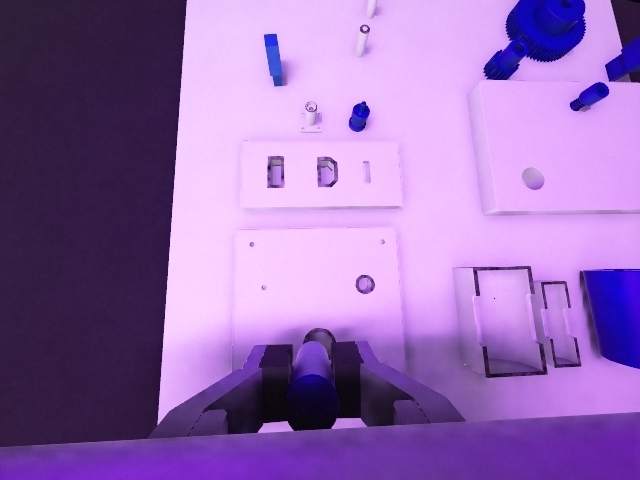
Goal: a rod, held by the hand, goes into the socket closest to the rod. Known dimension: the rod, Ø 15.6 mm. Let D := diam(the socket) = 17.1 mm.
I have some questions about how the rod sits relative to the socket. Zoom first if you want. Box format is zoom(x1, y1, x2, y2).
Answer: zoom(220, 250, 420, 450)
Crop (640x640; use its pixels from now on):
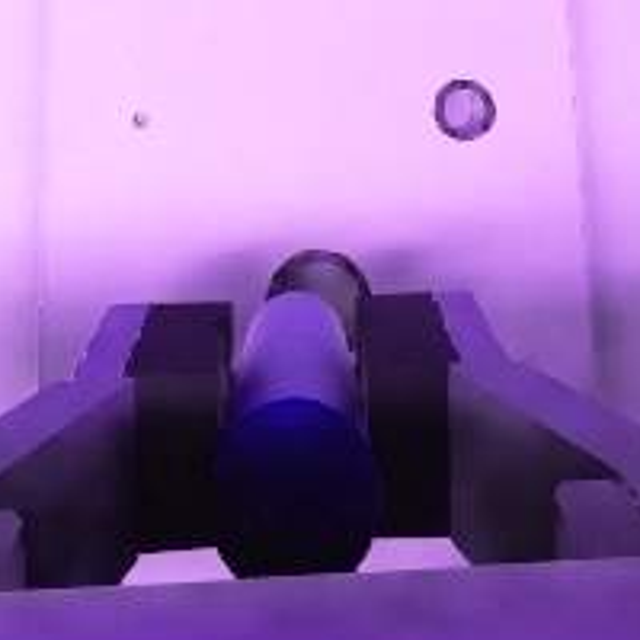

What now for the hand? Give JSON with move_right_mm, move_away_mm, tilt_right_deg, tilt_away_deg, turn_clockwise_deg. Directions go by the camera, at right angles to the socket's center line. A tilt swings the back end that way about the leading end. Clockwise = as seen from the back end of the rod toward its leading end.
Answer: {"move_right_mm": 4.7, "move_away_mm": 4.9, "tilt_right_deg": 0, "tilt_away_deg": 7, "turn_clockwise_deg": 0}

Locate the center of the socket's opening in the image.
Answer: (319, 306)

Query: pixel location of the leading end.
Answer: (295, 344)

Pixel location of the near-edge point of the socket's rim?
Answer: (315, 262)

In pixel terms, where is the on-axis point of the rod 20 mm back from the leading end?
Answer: (295, 387)

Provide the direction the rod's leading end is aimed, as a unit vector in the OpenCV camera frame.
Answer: [-0.03, 0.26, 0.97]

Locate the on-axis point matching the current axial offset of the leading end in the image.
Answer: (327, 373)

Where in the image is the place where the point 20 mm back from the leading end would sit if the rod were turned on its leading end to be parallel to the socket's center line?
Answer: (297, 409)

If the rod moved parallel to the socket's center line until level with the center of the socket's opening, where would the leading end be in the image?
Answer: (294, 283)

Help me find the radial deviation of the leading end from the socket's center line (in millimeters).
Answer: 7 mm
